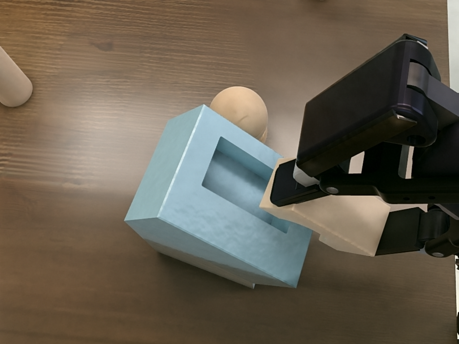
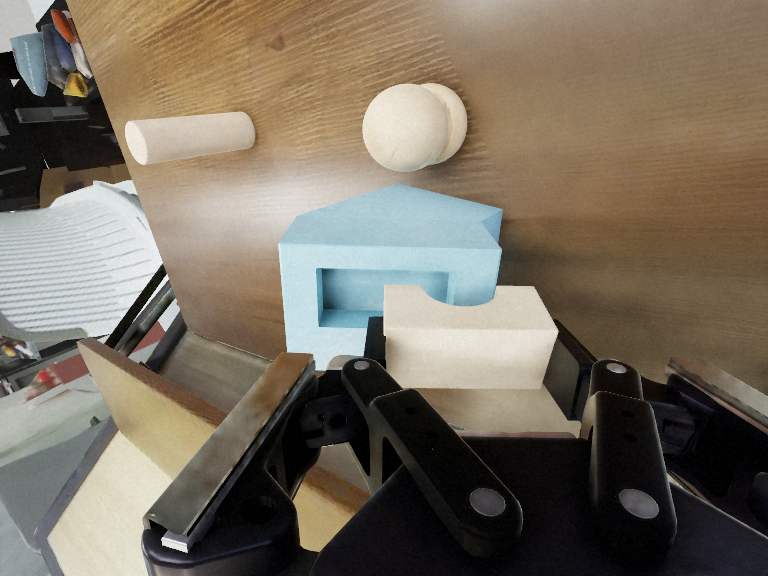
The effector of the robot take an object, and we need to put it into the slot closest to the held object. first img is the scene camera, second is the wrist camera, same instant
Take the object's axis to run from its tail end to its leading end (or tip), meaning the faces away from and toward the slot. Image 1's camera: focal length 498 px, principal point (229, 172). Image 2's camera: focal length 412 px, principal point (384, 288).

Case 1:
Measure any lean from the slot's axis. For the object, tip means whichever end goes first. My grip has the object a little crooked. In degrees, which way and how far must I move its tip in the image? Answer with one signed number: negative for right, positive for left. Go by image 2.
2°
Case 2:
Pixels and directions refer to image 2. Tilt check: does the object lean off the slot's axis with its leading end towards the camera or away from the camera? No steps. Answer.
Towards
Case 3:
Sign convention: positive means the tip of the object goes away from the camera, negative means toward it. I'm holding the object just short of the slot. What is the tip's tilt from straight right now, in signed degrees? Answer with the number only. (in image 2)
-7
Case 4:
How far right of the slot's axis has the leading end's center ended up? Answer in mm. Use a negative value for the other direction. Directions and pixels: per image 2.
29.1
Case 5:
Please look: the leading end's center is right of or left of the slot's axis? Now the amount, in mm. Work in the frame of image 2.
29.1 mm right
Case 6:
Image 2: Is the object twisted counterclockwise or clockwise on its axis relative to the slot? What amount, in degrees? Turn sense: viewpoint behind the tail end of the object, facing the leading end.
1° counterclockwise
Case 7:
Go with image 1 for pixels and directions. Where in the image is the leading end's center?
(308, 205)
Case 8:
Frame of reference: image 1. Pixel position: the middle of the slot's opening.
(254, 186)
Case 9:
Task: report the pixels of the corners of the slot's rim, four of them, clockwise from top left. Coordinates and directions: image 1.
(220, 135), (301, 187), (286, 234), (200, 185)
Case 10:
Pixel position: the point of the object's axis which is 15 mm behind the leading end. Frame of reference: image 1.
(326, 207)
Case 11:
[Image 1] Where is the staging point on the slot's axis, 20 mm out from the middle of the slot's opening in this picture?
(277, 182)
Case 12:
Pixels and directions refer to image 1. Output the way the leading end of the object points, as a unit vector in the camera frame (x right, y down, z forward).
[-0.50, 0.01, 0.86]
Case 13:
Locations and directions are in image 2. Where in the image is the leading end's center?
(455, 313)
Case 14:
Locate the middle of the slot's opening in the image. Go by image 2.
(385, 300)
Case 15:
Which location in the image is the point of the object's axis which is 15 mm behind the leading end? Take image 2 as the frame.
(460, 336)
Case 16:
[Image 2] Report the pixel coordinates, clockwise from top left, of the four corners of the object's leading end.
(384, 283), (534, 285), (520, 340), (383, 339)
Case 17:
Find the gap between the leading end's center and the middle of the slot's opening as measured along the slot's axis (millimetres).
13.0
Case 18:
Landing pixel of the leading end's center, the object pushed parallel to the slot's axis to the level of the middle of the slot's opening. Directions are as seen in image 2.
(450, 299)
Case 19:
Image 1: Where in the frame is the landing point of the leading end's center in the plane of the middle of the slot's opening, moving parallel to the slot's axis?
(293, 207)
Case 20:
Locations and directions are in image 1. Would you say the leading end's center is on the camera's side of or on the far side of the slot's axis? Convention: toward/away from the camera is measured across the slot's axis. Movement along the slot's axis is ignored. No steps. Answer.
Far side
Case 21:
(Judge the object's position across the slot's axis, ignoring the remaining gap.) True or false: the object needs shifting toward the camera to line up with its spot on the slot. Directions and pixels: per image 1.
True
